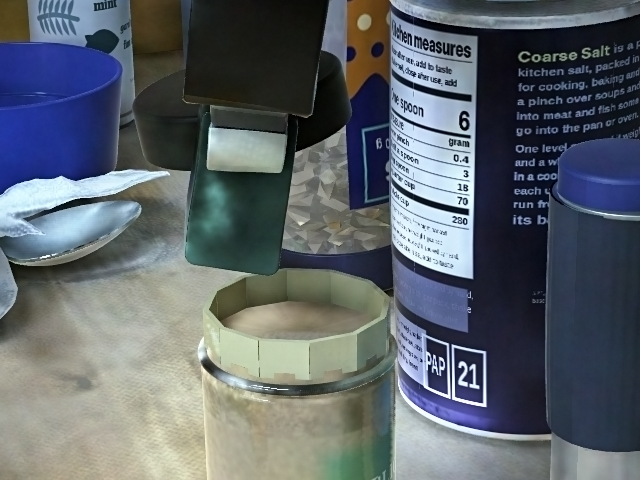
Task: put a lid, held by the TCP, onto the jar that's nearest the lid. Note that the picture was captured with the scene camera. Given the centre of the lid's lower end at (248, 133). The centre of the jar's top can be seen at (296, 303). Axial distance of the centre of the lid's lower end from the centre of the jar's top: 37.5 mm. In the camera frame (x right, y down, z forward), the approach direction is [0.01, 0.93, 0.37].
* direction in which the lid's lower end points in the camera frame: [0.19, 0.91, 0.37]
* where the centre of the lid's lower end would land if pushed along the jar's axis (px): (252, 280)

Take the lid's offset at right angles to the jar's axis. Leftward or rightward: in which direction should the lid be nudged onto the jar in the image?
Rightward

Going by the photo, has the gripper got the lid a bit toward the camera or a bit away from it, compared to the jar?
A bit away from the camera, 14.9 mm.

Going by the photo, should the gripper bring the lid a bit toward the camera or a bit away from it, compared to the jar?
A bit toward the camera, 14.9 mm.

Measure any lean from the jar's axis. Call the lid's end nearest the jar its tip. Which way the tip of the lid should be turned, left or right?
It should be turned to the left.
